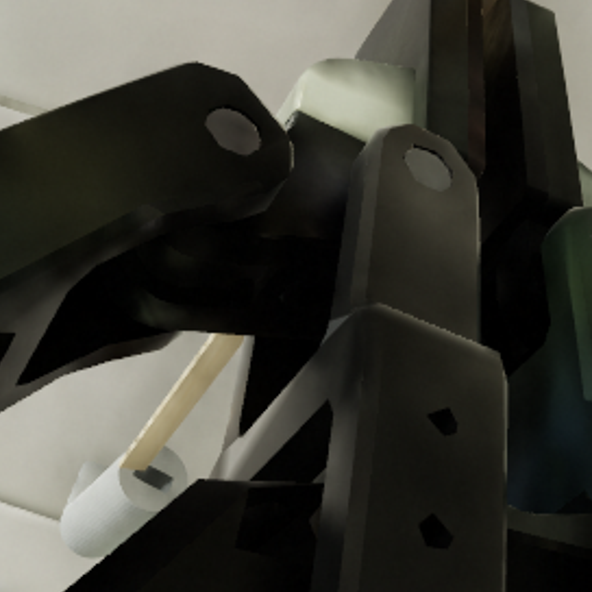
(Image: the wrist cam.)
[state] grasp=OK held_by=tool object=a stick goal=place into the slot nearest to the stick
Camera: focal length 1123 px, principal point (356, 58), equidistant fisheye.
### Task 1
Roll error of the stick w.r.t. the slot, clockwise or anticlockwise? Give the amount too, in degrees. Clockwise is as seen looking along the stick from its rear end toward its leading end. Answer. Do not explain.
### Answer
Anticlockwise, 25.2 degrees

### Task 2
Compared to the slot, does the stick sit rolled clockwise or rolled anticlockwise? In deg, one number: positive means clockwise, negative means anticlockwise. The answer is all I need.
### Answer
-25.2

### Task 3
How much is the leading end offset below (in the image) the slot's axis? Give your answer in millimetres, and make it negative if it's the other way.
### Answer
-0.2

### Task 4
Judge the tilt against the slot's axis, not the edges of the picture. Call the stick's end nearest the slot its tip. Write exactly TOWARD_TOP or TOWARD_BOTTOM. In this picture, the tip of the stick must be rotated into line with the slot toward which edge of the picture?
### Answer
TOWARD_TOP

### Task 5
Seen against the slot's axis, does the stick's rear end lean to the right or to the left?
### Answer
Right

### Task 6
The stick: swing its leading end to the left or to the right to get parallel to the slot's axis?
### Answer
Right
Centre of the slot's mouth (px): (153, 477)
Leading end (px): (131, 466)
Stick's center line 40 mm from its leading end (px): (210, 361)
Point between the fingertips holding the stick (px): (449, 32)
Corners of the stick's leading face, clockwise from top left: (118, 461), (144, 464), (145, 471), (119, 467)
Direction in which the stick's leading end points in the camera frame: [-0.47, 0.70, 0.53]
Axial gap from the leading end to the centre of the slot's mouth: 3.8 mm
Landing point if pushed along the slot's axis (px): (126, 471)
